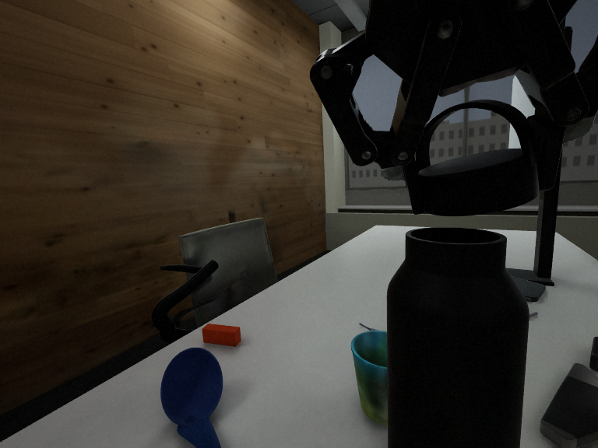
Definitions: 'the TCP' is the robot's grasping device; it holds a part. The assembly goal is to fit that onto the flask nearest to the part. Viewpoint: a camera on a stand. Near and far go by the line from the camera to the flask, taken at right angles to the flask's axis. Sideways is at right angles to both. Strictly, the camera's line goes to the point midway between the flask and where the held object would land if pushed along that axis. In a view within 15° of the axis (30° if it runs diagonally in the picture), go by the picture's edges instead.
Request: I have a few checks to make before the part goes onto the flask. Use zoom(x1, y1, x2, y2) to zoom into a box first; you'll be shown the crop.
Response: zoom(358, 70, 598, 310)
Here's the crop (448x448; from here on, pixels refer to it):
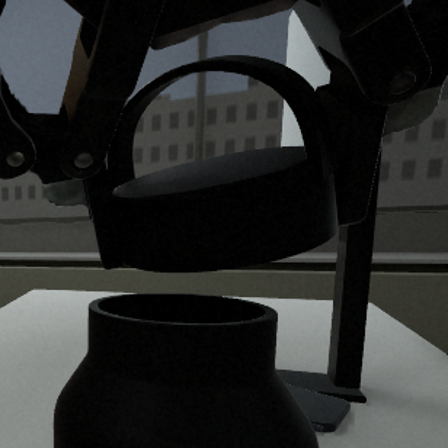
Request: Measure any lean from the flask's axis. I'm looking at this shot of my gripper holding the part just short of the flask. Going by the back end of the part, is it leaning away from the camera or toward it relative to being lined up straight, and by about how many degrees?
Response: Toward the camera, 11°
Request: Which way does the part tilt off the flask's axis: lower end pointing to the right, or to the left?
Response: right
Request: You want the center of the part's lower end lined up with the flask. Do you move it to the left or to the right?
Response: left
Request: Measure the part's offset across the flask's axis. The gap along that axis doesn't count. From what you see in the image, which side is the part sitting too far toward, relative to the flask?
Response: The right
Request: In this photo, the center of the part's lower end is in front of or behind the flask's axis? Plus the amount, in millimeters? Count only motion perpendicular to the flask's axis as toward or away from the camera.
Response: Can't tell exactly from this view: probably between 15.0 mm behind and 25.0 mm behind. A closer look or another angle would help.
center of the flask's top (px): (175, 306)
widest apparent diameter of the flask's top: 190 px
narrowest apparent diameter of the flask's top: 32 px
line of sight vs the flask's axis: 79°
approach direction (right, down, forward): [0.05, 0.99, 0.15]
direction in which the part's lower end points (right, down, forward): [0.28, 0.93, 0.23]
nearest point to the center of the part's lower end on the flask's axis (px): (177, 247)
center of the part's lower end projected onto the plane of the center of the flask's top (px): (215, 298)
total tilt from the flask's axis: 14°
